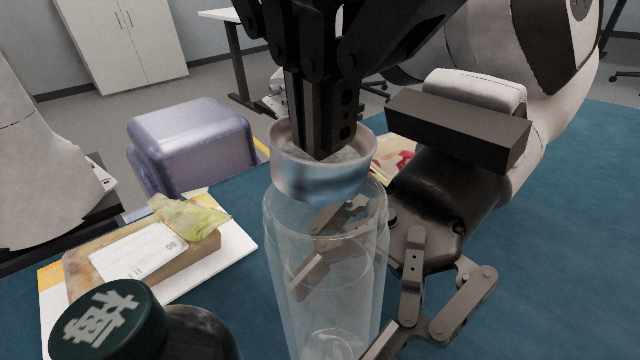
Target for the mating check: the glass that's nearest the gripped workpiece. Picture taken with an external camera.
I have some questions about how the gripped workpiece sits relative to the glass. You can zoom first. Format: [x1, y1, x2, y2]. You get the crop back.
[210, 50, 450, 290]
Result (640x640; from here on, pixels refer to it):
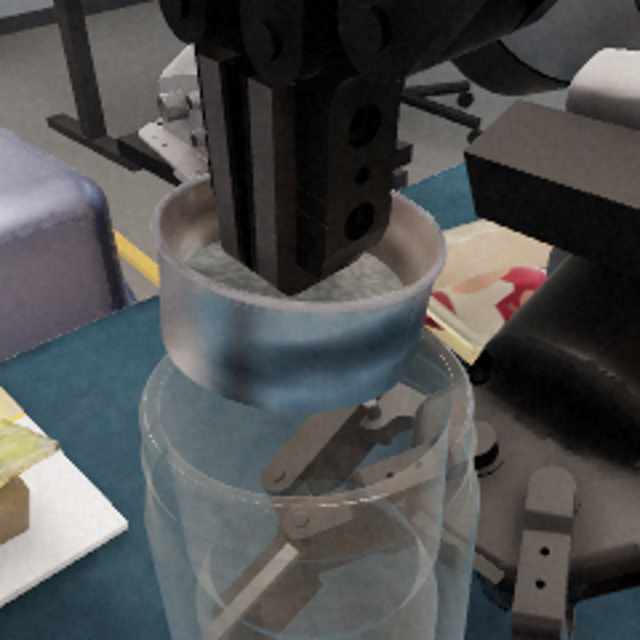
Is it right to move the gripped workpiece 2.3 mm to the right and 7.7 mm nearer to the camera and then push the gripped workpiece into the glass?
Not yet. Tilt the gripped workpiece's top 8° to the left, pivoting on its bottom. Then make that move, and push it straight in.
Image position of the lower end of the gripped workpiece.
(289, 330)
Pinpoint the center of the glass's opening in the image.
(304, 387)
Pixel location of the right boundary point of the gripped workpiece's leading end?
(413, 337)
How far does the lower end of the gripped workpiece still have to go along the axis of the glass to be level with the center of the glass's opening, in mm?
7.8 mm
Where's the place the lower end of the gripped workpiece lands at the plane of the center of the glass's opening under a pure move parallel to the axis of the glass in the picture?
(291, 363)
